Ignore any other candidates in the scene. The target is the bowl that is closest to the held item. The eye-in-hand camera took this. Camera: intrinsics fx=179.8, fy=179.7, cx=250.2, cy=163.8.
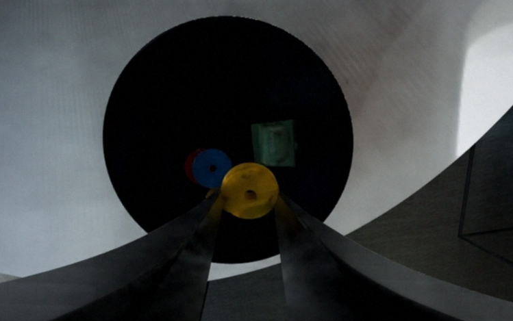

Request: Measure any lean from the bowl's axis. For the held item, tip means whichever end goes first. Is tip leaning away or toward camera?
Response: toward
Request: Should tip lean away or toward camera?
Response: away
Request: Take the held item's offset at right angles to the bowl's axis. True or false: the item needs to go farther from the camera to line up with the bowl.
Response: False
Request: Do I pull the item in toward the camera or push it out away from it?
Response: Pull it in toward the camera, 16 mm.
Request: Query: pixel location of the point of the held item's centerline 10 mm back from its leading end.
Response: [250, 195]
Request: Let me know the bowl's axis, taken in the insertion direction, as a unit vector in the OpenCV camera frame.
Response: [-0.03, -0.22, 0.97]
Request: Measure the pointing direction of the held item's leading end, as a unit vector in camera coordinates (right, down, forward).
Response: [-0.04, -0.36, 0.93]
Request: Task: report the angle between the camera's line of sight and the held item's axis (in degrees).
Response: 28
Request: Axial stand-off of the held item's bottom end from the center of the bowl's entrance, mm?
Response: Unclear from nearly end-on: roughly 1 to 14 mm. A side view would help.
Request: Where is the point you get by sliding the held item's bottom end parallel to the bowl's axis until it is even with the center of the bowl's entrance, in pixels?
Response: [249, 183]
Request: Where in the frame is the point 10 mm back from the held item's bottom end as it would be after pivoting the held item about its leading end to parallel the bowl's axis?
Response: [249, 193]
